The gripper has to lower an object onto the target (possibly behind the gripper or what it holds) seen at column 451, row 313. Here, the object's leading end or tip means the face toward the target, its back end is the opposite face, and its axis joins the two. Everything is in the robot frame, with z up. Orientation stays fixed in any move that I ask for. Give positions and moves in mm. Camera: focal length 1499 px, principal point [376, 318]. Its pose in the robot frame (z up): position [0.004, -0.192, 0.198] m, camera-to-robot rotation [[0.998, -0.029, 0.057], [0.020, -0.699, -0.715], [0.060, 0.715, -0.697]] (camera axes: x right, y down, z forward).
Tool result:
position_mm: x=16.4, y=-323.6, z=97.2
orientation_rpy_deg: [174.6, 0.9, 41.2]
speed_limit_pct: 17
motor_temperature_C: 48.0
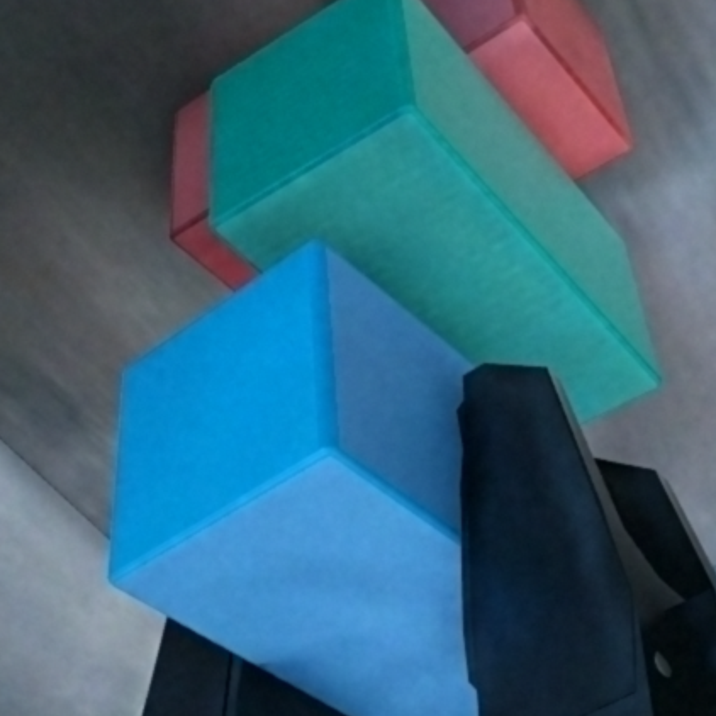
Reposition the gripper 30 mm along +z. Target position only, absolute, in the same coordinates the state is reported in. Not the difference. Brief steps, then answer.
Now at x=16.4, y=-323.6, z=97.2
Move by x=0.0, y=0.0, z=30.0
x: 16.4 + 0.0 = 16.4
y: -323.6 + 0.0 = -323.6
z: 97.2 + 30.0 = 127.2
So: x=16.4, y=-323.6, z=127.2
